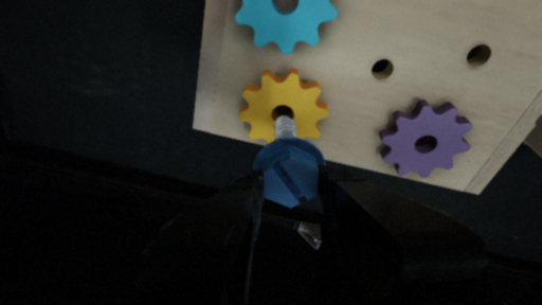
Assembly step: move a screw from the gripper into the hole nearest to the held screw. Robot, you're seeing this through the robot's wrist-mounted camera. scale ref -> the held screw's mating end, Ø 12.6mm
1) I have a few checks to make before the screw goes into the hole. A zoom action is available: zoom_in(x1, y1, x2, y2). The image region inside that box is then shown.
zoom_in(220, 90, 330, 200)
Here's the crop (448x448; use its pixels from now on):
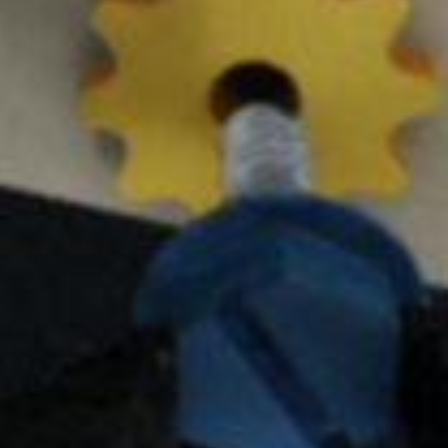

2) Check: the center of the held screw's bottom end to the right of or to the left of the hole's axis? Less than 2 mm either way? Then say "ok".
ok

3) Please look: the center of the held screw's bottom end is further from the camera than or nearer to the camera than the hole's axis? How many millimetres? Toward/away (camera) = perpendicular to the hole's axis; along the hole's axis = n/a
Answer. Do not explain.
further, 3.7 mm

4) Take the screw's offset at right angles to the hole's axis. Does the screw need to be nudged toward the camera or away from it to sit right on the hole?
Toward it

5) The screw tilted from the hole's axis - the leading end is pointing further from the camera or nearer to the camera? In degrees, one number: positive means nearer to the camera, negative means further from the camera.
-3

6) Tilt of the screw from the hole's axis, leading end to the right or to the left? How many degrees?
left, 5°

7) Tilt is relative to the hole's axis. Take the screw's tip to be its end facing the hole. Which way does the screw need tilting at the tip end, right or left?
Right

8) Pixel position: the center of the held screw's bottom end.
[256, 137]

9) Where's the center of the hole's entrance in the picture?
[254, 103]

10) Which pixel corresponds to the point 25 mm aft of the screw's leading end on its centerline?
[265, 224]

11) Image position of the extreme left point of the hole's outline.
[208, 99]

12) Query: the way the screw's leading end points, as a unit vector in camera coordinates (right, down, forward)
[-0.01, -0.53, 0.85]

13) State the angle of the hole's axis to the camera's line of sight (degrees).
28°

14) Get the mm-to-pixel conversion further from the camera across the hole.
6.0

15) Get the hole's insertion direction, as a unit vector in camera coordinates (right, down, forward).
[0.07, -0.56, 0.82]

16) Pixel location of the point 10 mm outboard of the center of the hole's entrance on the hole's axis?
[251, 136]

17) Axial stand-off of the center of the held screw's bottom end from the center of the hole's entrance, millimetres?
3.6 mm

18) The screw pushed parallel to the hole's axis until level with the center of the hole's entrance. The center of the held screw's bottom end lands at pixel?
[257, 125]

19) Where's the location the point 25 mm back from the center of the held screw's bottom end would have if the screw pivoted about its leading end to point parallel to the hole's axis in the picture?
[249, 231]

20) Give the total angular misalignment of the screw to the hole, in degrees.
5°
